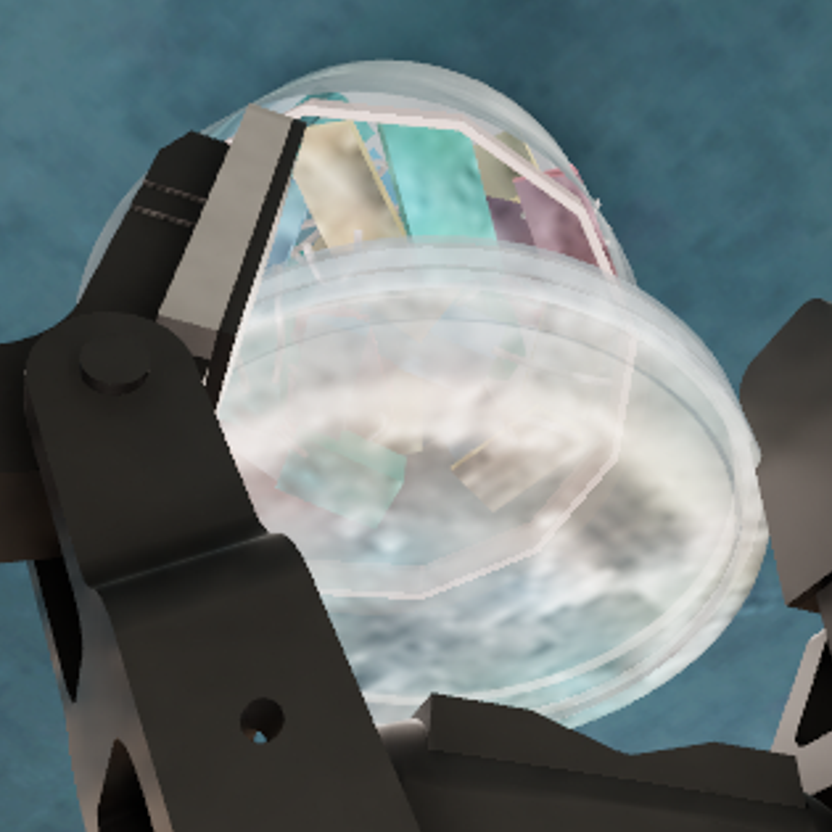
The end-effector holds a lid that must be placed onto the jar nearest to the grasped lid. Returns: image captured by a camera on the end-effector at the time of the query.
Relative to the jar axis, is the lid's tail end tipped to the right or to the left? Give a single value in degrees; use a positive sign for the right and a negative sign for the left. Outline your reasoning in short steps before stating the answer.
Leading end at (437, 510)
10 mm back along its center line: (438, 559)
If it were straight, that would be at (436, 547)
The difference has a component of 3.9 px to the right
At about 6.6 px/mm, that's 3.9 / 6.6 = 0.6 mm
Its tail end leans asin(0.6 / 10) = 3° that way, so its leading end points to the left
=> 3
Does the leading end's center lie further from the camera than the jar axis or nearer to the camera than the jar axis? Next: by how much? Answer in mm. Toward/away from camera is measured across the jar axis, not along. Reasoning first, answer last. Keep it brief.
Leading end at (437, 510), jar at (369, 381)
Gap along the axis ≈ 16.4 mm
Pushed straight on, it lands at (440, 459)
Its miss has a component of 69.6 px further from the camera
Scale that way ≈ 5.08 px/mm
Offset = 69.6 / 5.08 = 13.7 mm
=> 13.7 mm further
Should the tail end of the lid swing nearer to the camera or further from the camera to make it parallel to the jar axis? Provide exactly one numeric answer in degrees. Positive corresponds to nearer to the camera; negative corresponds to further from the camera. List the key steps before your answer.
If it were straight, the lid would be seen about 33° from end-on
It's seen about 47° from end-on
Its tail end leans 47 - 33 = 14° further from the camera, so its leading end points nearer to the camera
=> 14
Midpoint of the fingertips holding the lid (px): (553, 259)
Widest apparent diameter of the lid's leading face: 642 px
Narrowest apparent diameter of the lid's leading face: 456 px
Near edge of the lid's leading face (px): (489, 238)
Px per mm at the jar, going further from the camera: 5.3
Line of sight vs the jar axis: 26°
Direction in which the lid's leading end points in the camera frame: [-0.08, -0.56, 0.82]
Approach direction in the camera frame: [-0.06, -0.35, 0.93]
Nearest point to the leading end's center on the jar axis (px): (358, 425)
